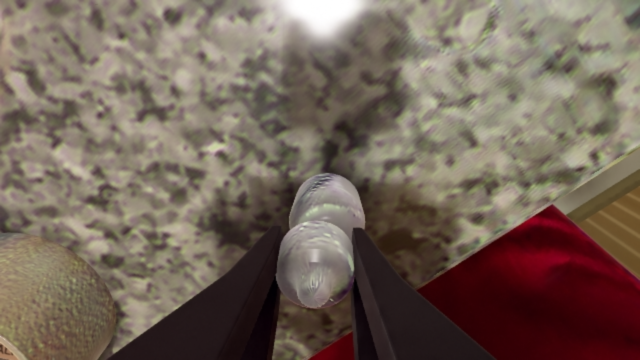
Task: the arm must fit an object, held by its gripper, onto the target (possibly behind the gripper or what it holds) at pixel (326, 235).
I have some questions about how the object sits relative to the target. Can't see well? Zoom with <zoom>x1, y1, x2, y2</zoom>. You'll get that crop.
<zoom>230, 150, 400, 320</zoom>
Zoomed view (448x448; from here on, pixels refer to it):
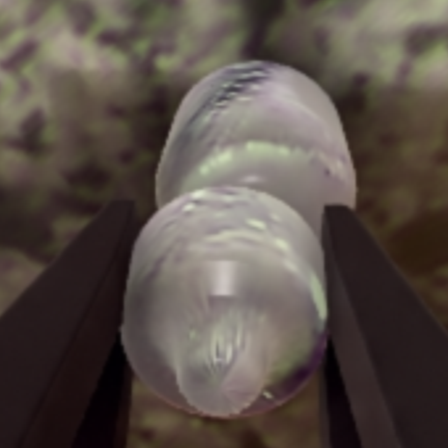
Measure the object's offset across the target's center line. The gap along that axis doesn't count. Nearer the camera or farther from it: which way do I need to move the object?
Farther from it.
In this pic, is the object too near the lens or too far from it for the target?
Too near
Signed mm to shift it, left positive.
-3.0 mm
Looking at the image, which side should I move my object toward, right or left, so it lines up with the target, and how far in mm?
Right, 3.0 mm
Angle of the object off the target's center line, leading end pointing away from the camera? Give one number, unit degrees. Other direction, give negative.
-1.2
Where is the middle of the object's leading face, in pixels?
[228, 269]
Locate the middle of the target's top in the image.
[254, 224]
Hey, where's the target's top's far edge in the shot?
[251, 277]
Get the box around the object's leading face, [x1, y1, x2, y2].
[131, 182, 326, 350]
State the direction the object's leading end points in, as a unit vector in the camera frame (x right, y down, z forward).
[0.03, -0.37, 0.93]
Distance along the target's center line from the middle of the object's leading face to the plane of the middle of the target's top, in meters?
0.0215 m
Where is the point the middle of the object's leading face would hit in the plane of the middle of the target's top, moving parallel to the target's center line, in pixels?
[234, 187]
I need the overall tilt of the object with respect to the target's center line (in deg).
1.2
